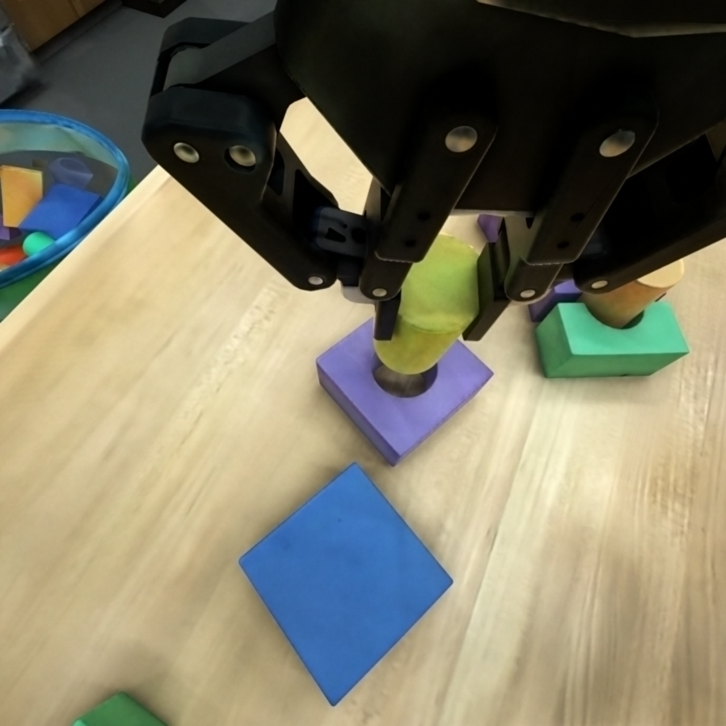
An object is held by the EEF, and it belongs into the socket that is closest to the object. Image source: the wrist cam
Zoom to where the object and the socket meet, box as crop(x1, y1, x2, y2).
crop(190, 150, 520, 480)
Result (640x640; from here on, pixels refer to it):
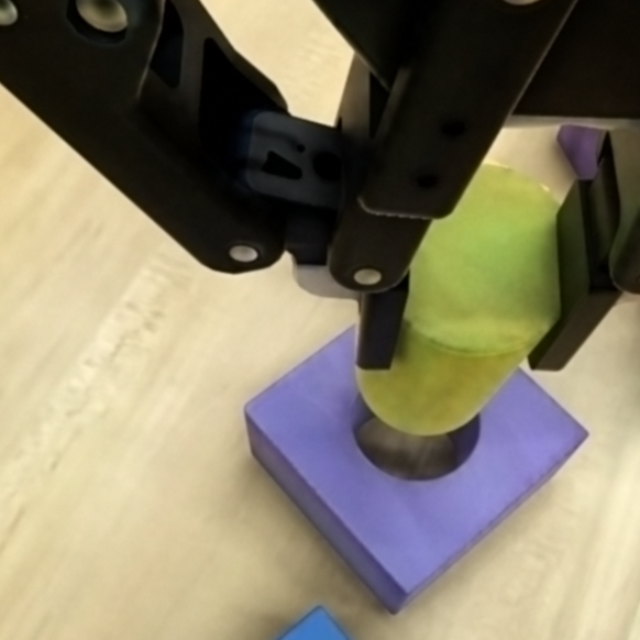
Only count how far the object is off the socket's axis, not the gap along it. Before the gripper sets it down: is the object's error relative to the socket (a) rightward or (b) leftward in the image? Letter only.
b
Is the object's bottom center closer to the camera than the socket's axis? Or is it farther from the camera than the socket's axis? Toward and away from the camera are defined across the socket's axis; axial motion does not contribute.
Farther
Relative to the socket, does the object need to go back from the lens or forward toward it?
Forward toward the lens, 4.3 mm.
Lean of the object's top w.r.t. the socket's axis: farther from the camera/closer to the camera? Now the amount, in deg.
Closer, 11°
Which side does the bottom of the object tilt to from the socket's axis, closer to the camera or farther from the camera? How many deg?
Farther, 11°
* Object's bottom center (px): (424,368)
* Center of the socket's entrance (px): (415,420)
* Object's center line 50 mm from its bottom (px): (455,304)
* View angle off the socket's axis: 25°
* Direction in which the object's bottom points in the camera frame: [-0.02, 0.22, 0.98]
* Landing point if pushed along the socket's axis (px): (413,406)
